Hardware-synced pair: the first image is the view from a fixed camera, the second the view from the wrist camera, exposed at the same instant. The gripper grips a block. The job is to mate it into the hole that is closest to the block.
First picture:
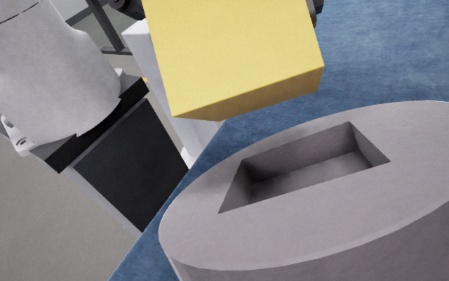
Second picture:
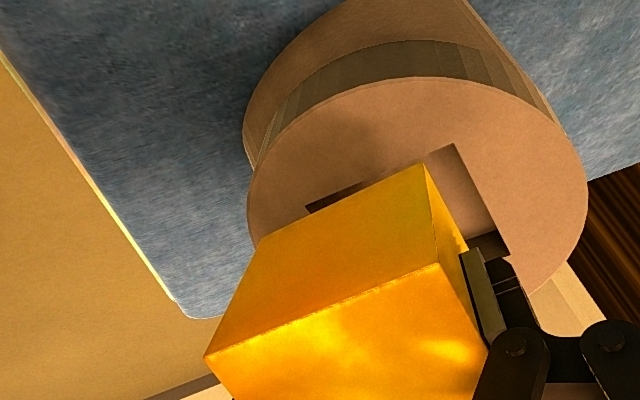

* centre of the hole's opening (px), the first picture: [293, 160]
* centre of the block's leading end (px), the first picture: [256, 102]
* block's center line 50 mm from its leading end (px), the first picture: [232, 16]
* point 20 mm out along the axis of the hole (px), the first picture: [279, 124]
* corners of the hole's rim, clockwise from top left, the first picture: [242, 159], [349, 121], [391, 161], [217, 214]
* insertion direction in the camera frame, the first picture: [0.41, 0.90, 0.17]
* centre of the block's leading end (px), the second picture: [380, 272]
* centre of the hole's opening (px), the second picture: [409, 230]
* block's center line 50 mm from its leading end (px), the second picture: [376, 360]
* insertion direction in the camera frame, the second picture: [0.08, -0.63, 0.77]
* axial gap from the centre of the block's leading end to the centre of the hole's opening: 33.6 mm
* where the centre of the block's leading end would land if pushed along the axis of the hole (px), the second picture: [379, 216]
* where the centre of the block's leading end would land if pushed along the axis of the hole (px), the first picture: [279, 156]

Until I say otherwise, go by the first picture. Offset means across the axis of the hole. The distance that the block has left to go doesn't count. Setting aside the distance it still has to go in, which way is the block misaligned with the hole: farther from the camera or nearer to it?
Farther

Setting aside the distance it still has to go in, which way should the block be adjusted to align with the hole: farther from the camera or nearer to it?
Nearer

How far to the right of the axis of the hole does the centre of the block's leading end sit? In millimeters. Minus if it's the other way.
-6.4

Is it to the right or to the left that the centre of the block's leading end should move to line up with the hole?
right

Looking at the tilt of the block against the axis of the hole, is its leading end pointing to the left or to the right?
left

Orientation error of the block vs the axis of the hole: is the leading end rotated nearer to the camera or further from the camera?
nearer

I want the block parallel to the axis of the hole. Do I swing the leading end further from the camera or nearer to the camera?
further

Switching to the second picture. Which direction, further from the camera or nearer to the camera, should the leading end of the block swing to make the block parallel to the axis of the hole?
nearer

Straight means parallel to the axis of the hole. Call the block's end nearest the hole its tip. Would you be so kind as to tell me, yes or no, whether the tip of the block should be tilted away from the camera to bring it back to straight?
No
